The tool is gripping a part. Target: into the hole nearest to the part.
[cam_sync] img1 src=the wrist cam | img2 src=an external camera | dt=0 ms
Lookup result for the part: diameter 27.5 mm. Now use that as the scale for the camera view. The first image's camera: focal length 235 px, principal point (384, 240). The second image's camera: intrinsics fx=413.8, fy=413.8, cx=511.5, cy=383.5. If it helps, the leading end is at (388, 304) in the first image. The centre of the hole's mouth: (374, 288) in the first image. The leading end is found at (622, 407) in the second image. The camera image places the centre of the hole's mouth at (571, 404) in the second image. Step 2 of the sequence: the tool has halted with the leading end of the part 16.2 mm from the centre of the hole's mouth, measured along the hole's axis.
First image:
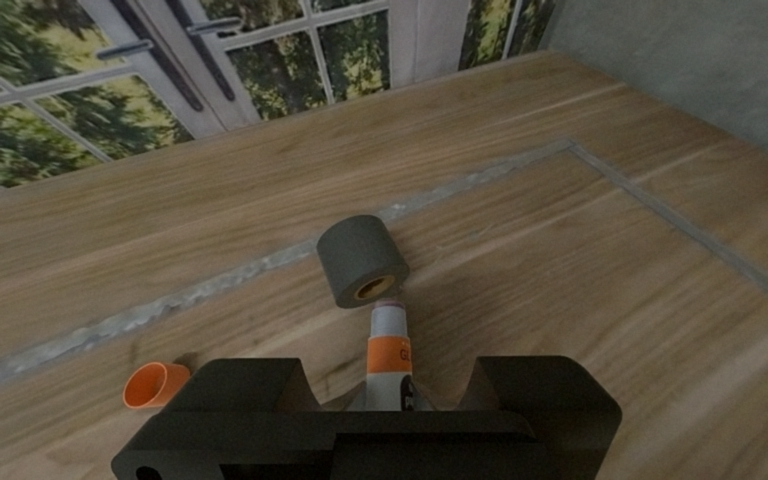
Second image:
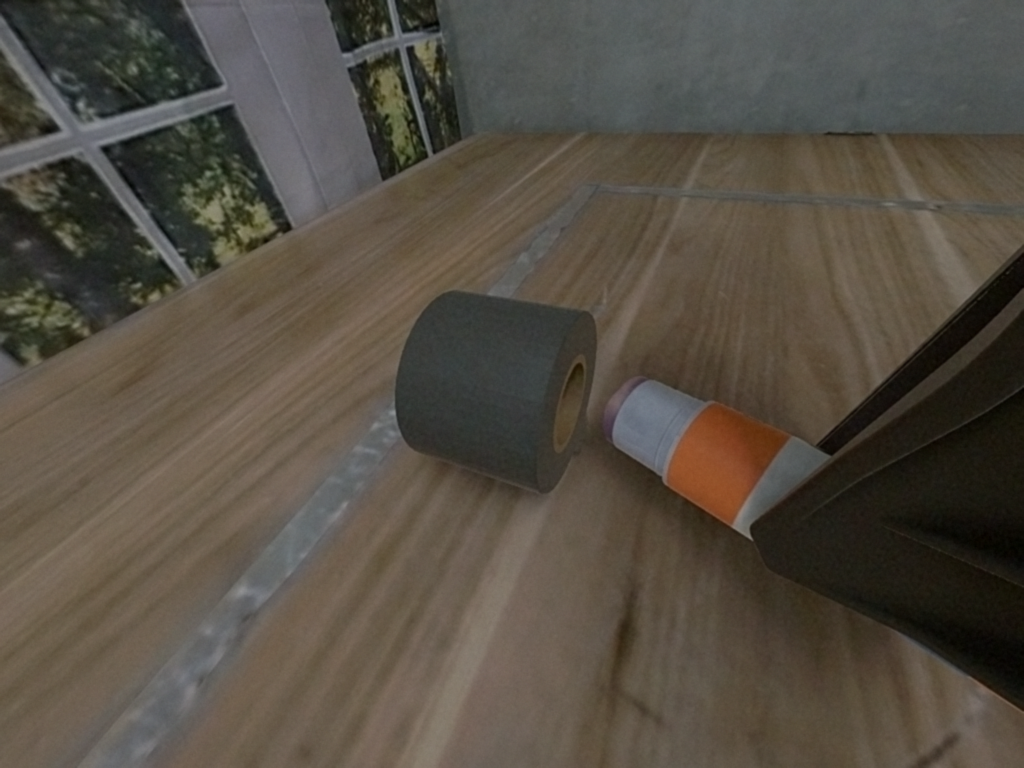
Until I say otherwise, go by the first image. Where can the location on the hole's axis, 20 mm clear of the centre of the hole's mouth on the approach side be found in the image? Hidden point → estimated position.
(386, 312)
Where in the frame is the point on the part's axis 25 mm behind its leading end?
(388, 341)
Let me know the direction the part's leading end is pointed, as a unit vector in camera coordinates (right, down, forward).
[0.00, -0.79, 0.61]
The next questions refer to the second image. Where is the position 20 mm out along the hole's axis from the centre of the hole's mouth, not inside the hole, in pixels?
(631, 419)
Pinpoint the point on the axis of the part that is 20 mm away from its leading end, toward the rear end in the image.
(677, 436)
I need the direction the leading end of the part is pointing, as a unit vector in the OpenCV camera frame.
[-0.63, -0.40, 0.66]
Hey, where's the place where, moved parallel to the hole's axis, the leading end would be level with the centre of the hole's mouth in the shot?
(574, 395)
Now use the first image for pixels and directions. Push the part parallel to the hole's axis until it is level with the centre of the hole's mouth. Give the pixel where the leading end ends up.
(379, 285)
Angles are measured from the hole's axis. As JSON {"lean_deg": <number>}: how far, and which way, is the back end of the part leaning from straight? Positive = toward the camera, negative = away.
{"lean_deg": 9}
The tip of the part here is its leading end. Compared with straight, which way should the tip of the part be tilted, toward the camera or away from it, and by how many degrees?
Toward the camera, 9°
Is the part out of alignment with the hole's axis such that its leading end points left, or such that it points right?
right
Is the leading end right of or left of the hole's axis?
right
